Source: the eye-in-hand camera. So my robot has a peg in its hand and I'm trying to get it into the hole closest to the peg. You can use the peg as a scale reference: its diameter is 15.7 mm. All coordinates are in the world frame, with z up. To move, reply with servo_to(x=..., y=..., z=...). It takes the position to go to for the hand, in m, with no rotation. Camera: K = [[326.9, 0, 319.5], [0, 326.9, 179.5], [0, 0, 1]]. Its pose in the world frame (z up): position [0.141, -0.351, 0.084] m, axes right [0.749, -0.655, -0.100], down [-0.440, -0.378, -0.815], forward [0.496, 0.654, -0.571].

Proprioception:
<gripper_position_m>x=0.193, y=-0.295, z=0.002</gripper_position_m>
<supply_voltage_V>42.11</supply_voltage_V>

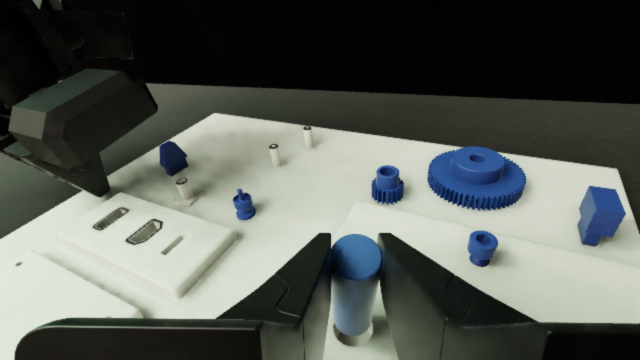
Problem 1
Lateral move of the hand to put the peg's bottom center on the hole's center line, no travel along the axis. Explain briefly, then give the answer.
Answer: Now at x=0.193, y=-0.295, z=0.002
Move by x=0.001, y=0.001, z=0.000
x: 0.193 + 0.001 = 0.194
y: -0.295 + 0.001 = -0.294
z: 0.002 + 0.000 = 0.002
So: servo_to(x=0.194, y=-0.294, z=0.002)
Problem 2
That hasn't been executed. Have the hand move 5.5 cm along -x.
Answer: servo_to(x=0.138, y=-0.295, z=0.002)
